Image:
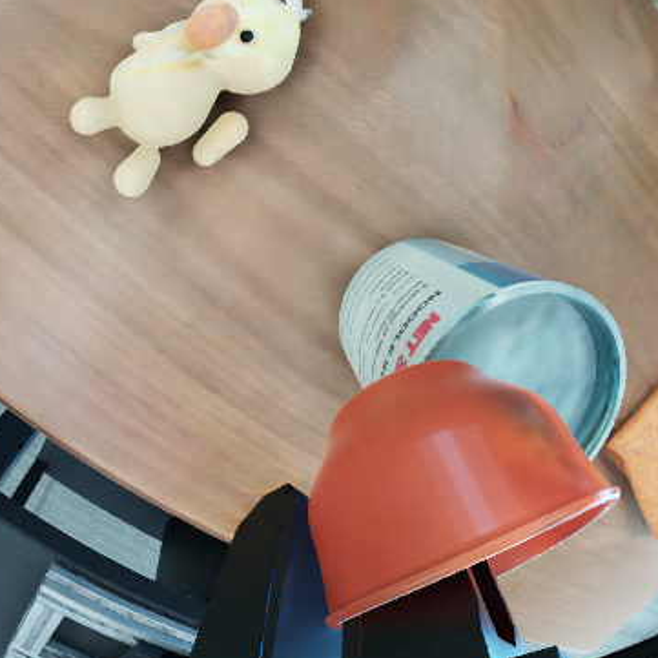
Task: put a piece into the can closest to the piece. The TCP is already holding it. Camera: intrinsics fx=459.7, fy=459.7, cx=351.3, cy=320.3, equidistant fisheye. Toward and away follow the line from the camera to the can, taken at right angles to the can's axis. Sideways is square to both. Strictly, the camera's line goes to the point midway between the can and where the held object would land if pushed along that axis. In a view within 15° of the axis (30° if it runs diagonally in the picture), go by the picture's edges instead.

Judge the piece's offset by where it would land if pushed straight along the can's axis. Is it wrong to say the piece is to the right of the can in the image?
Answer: Yes

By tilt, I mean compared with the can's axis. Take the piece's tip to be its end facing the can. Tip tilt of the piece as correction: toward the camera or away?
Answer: As correction, the tip should be tilted 28° away from the camera.

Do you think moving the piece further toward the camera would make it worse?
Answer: Yes
